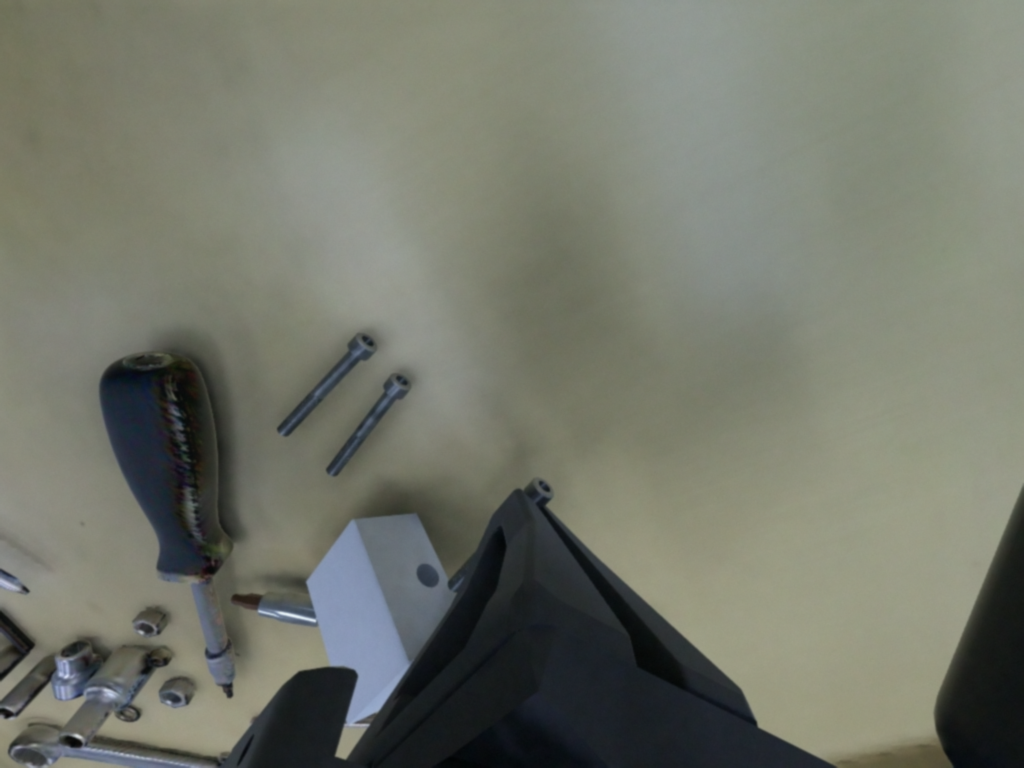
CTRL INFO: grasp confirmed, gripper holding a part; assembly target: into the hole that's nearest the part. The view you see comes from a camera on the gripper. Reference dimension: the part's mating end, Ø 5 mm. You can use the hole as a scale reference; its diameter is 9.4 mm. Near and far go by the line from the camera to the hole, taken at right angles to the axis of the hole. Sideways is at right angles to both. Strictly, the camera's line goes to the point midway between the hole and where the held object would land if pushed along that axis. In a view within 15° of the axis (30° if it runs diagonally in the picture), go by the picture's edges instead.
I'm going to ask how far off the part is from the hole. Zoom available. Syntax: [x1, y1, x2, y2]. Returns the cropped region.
[380, 550, 500, 670]
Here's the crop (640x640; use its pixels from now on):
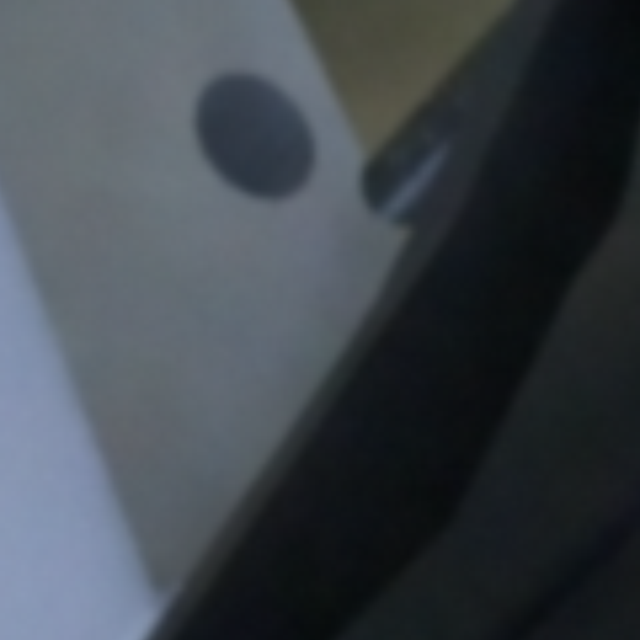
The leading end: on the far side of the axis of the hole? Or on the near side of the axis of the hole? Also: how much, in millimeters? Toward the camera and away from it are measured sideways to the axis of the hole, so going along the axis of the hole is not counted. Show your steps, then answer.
Leading end at (388, 196), hole at (255, 135)
Gap along the axis ≈ 7.2 mm
Pushed straight in, it lands at (329, 259)
Its miss has a component of 31.5 px to the near side
Scale that way ≈ 11.5 px/mm
Offset = 31.5 / 11.5 = 2.7 mm
Answer: near side, 2.7 mm
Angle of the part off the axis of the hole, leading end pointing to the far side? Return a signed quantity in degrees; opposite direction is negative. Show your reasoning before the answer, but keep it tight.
Leading end at (388, 196)
10 mm back along its center line: (474, 102)
If it were straight, that would be at (474, 104)
The difference has a component of 2.0 px to the far side
At about 10.94 px/mm, that's 2.0 / 10.94 = 0.2 mm
Its tail end leans asin(0.2 / 10) = 1° that way, so its leading end points to the near side
Answer: -1
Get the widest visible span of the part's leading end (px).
79 px
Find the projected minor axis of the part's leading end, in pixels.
54 px
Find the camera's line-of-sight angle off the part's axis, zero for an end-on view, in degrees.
48°
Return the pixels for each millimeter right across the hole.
15.1
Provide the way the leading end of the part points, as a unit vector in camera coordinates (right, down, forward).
[-0.59, 0.74, 0.33]
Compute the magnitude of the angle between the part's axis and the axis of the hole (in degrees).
1°
